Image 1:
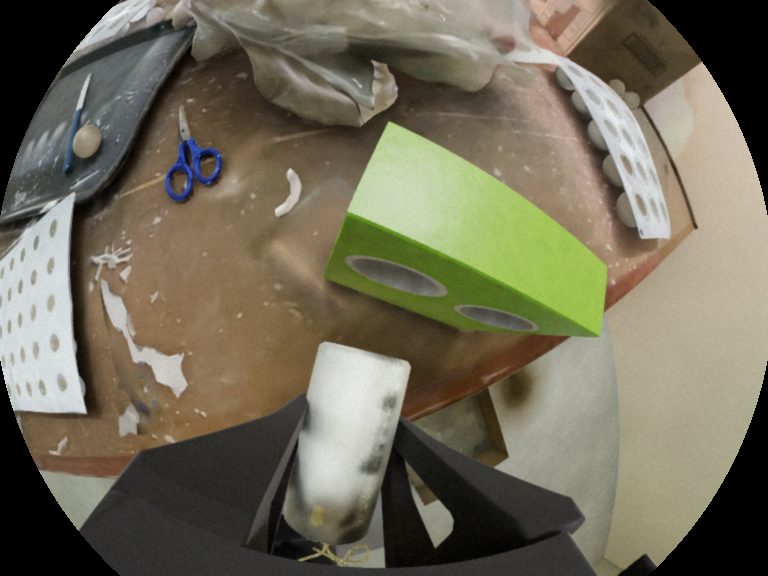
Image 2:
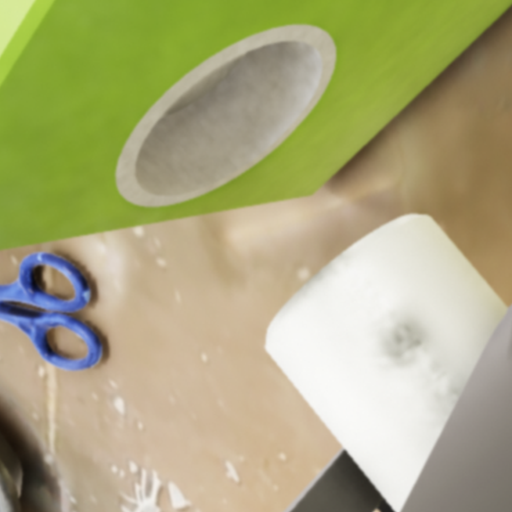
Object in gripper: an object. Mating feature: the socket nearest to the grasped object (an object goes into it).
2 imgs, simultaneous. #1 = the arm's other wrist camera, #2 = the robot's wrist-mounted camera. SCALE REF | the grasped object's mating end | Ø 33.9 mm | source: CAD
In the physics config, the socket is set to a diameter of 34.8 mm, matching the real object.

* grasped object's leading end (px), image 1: x=365, y=352
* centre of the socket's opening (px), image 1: x=395, y=278
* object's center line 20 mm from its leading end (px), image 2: x=423, y=372
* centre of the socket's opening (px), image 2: x=236, y=125
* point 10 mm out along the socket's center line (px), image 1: x=387, y=303
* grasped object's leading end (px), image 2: x=345, y=277
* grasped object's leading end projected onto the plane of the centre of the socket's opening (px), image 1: x=391, y=276
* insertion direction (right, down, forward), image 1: [0.32, -0.93, 0.18]

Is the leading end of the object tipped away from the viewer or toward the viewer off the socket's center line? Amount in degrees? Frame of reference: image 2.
away, 8°
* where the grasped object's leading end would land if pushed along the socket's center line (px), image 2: x=228, y=132
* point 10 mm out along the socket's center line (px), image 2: x=276, y=175
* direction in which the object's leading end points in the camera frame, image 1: [0.22, -0.93, 0.28]
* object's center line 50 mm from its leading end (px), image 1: x=336, y=477

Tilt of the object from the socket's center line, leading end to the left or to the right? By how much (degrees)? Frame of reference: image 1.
left, 5°

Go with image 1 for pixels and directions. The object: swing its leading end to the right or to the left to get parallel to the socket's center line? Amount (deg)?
right, 5°
